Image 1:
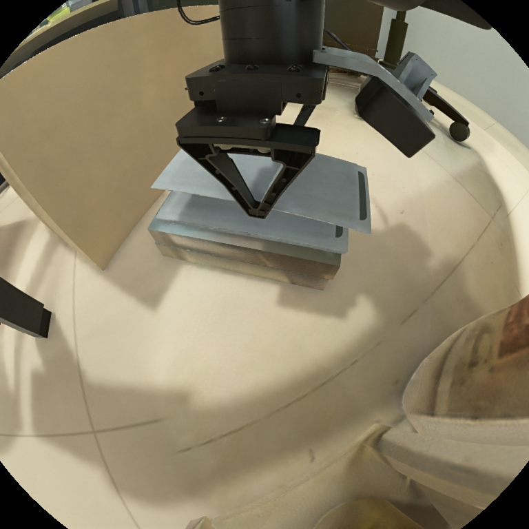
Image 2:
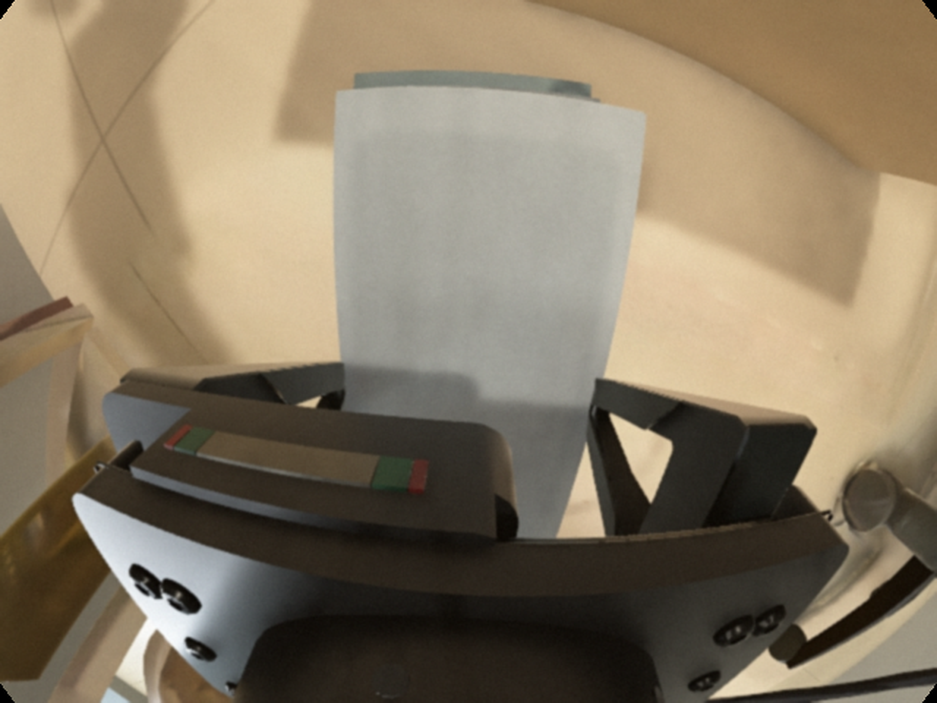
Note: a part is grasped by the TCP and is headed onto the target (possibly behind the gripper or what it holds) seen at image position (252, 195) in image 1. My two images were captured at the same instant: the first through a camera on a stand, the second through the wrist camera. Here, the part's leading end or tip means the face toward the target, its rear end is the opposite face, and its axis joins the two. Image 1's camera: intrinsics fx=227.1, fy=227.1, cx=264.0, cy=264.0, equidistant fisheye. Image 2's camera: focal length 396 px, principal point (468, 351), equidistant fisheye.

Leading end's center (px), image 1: (266, 170)
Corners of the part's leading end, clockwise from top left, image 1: (193, 135), (366, 168), (371, 235), (150, 188)
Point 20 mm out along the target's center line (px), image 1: (251, 179)
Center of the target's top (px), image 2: (474, 315)
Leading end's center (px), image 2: (469, 388)
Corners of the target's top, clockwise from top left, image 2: (369, 86), (602, 97), (551, 493), (379, 483)
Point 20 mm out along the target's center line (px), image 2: (473, 333)
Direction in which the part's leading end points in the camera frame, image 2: [0.05, -0.43, 0.90]
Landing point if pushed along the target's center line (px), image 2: (471, 350)
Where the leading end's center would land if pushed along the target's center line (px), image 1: (266, 197)
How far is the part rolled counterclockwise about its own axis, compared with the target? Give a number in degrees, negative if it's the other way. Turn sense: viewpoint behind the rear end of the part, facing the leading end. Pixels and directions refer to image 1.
-1
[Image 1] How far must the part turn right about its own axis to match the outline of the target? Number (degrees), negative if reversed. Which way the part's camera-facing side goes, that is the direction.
1
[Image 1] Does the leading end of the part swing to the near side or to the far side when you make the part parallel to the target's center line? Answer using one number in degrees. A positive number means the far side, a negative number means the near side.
-2
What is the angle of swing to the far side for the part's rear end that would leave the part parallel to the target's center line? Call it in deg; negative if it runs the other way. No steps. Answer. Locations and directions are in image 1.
2
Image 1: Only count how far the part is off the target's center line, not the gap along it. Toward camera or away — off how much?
4.1 mm toward the camera.
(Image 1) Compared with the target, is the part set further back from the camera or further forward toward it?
Further forward
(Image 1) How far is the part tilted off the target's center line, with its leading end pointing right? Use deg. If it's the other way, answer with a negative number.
-3
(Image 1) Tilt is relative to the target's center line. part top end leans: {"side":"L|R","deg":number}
{"side":"R","deg":3}
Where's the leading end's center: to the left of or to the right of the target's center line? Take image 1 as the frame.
Right
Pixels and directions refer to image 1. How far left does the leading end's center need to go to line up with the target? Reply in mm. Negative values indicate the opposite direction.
13.6
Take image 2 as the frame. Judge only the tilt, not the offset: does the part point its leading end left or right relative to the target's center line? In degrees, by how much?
Right, 1°
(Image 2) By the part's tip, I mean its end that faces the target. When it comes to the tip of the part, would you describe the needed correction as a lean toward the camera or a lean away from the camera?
Away
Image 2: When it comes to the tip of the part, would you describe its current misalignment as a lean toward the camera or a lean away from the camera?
Toward
